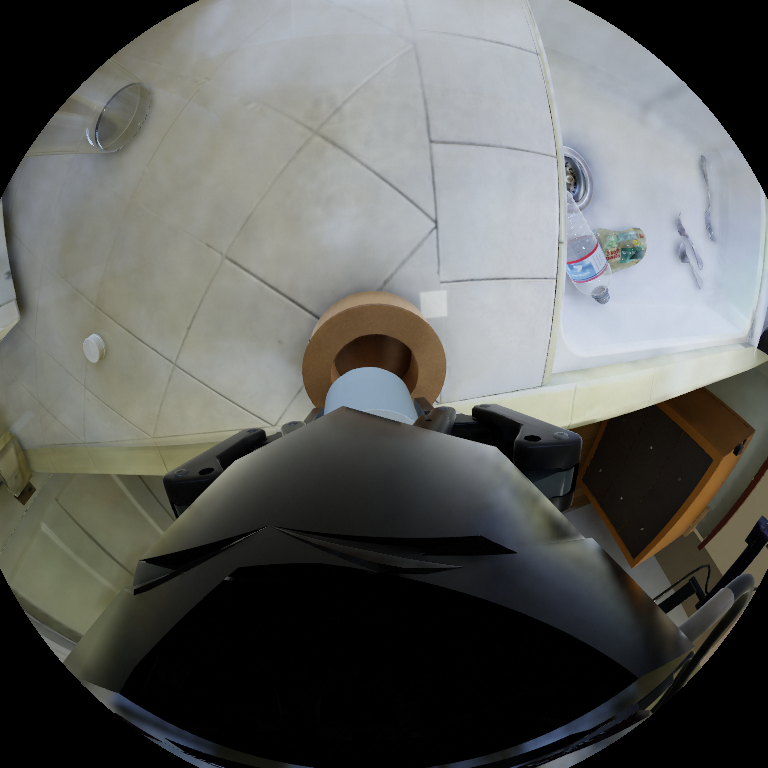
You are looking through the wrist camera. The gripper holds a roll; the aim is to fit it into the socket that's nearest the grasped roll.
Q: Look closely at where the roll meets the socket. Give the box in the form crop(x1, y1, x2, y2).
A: crop(240, 270, 460, 490)
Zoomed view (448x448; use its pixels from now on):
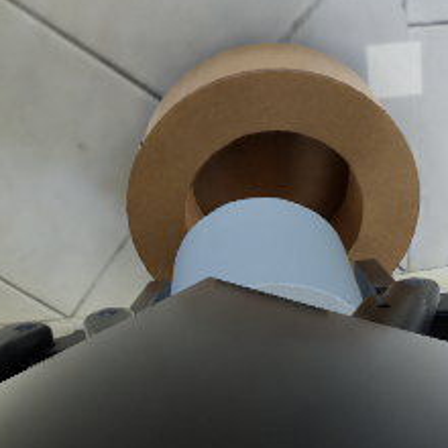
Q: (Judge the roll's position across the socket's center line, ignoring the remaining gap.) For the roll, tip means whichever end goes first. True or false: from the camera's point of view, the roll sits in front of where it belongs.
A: False
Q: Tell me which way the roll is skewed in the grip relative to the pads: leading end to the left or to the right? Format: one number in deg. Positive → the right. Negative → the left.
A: -2
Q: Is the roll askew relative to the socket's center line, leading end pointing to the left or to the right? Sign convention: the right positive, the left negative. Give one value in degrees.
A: -1
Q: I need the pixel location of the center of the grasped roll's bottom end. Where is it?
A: [261, 276]
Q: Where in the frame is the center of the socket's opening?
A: [275, 215]
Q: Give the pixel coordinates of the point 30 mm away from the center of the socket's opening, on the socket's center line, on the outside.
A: [281, 265]
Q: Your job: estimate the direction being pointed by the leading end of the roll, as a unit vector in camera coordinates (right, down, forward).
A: [-0.11, -0.47, 0.87]
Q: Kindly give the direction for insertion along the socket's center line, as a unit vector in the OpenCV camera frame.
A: [-0.08, -0.49, 0.87]
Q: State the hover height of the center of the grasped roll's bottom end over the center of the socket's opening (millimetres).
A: 9.9
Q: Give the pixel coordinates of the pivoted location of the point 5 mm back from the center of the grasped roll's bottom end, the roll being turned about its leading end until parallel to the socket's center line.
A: [261, 284]
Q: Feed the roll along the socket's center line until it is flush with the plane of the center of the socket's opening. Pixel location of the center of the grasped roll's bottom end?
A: [260, 260]
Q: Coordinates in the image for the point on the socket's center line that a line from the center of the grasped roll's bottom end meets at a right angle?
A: [277, 230]
